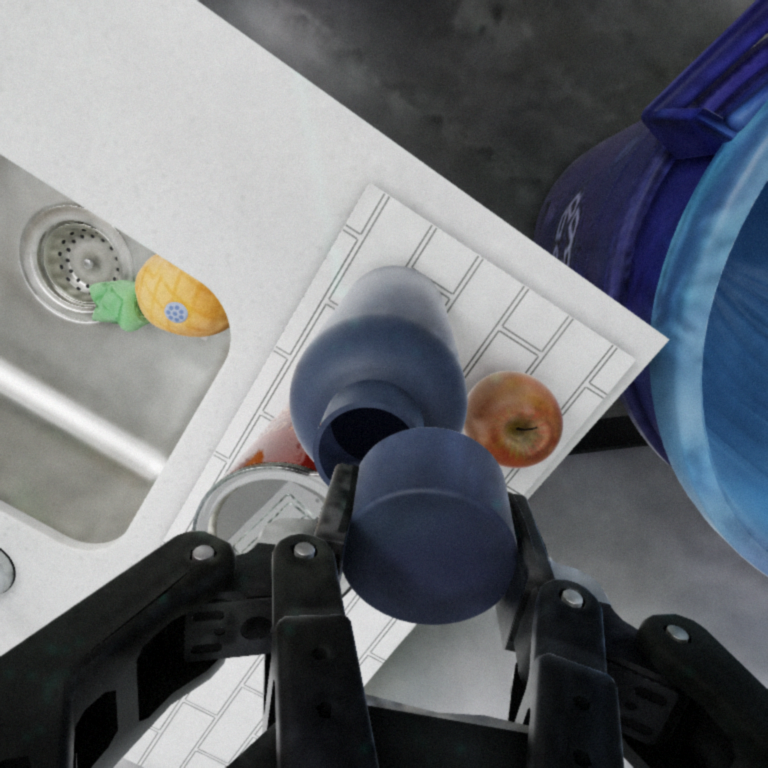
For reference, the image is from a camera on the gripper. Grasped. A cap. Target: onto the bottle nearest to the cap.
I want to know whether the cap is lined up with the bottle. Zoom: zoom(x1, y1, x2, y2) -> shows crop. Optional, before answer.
zoom(220, 240, 640, 660)
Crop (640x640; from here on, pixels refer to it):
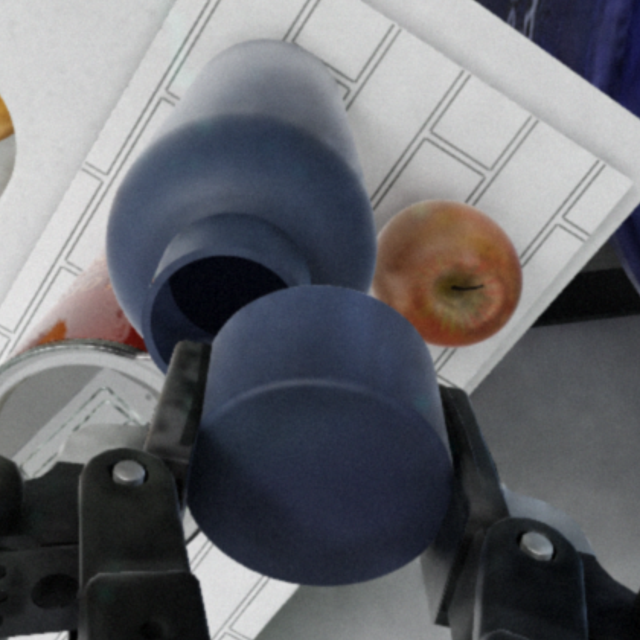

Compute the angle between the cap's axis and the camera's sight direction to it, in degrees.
37°

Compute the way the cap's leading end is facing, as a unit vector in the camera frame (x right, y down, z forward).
[0.09, -0.43, 0.90]

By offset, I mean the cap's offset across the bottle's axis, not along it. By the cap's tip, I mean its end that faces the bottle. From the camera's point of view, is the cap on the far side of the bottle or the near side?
The near side

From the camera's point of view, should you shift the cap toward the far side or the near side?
The far side

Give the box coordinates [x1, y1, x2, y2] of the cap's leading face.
[205, 282, 435, 470]

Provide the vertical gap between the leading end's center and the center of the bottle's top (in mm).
22.7 mm

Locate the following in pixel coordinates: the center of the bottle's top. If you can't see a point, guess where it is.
(226, 326)

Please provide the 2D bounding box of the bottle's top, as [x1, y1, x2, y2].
[141, 246, 311, 401]

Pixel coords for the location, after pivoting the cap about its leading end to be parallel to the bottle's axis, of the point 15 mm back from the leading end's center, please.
(320, 427)

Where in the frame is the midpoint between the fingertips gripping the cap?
(313, 402)

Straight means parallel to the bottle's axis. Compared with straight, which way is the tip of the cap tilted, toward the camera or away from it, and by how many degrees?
Toward the camera, 7°

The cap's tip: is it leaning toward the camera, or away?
toward

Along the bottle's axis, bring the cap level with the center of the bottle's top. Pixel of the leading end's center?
(316, 327)

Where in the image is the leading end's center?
(318, 381)

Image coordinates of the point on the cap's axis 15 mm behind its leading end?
(317, 436)

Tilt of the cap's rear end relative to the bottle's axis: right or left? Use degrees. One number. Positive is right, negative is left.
-2

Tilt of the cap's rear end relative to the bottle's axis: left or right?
left
